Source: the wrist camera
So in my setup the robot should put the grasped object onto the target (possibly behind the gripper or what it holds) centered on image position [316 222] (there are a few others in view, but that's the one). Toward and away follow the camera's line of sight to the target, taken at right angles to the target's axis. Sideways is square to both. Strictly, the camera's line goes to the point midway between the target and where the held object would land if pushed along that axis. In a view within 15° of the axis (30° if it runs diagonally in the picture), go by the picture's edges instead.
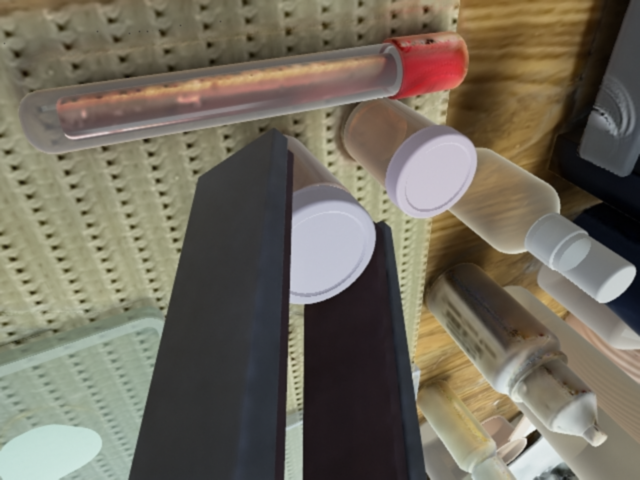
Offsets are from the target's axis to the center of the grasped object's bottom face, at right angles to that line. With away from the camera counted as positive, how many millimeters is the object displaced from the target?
-11.9 mm

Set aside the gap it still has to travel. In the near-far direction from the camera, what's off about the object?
It's too near the camera.

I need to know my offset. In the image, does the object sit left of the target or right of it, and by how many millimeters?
Left of it, 3.4 mm

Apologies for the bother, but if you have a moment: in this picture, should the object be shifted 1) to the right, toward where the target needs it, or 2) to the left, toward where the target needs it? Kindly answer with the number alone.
1

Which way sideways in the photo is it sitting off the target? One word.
left
